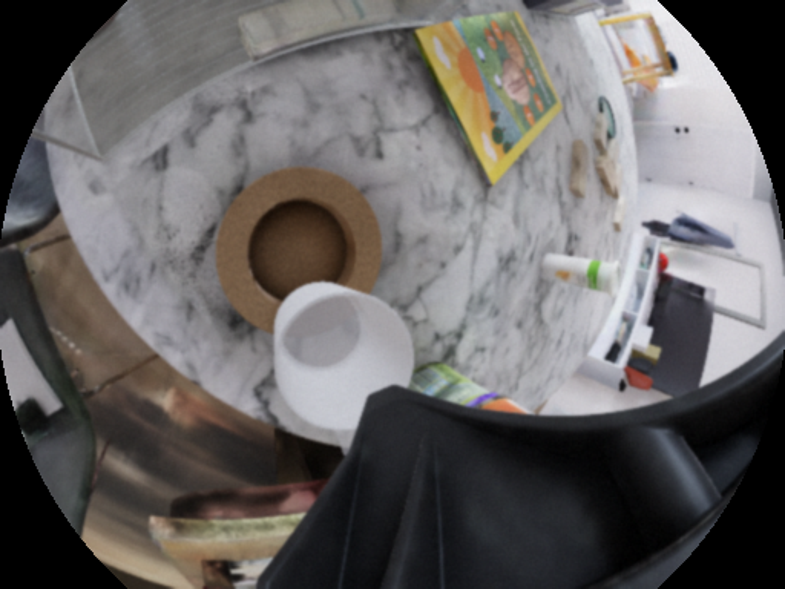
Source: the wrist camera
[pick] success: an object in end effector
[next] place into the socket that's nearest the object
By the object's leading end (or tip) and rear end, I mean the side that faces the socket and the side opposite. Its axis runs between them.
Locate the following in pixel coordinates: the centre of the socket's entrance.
[303, 254]
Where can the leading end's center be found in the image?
[321, 329]
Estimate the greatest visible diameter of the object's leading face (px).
91
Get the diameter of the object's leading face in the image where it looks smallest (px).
88
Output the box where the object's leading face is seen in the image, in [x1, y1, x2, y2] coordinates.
[275, 282, 365, 371]
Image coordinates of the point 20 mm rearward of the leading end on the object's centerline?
[329, 341]
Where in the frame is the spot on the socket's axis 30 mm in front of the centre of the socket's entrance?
[320, 262]
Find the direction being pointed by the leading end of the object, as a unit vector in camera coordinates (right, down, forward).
[-0.41, -0.13, 0.90]
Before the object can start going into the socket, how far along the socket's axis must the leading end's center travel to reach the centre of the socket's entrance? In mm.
Can't tell exactly from nearly end-on: roughly 0 to 5 mm. A look from the side would help.
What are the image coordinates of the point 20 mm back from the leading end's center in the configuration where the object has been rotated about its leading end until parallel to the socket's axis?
[334, 345]
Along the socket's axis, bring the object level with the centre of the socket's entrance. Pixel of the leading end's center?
[319, 326]
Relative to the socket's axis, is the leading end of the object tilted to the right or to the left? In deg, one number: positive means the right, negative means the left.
+5
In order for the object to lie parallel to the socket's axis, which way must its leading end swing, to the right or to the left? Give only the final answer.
left
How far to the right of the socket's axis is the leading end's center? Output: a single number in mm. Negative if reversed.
+5.0
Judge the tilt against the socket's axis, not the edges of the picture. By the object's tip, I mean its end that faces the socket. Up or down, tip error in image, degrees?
Down 7°
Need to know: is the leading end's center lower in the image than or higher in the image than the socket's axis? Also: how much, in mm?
34.9 mm lower
